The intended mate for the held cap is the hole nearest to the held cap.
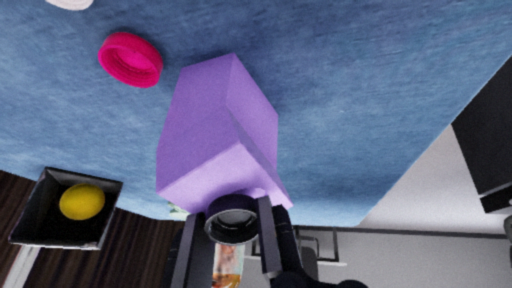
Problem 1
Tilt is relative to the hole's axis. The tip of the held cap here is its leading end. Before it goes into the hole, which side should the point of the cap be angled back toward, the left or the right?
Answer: It should be angled back toward the left.

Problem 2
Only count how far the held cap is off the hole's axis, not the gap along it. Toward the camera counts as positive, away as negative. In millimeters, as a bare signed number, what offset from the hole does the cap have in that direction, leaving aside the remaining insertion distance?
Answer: 2.8

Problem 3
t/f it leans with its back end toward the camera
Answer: true

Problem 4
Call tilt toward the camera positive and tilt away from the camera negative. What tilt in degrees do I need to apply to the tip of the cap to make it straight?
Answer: +8°

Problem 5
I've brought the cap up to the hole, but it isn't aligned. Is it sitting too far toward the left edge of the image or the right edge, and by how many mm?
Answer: The left edge, 5.4 mm
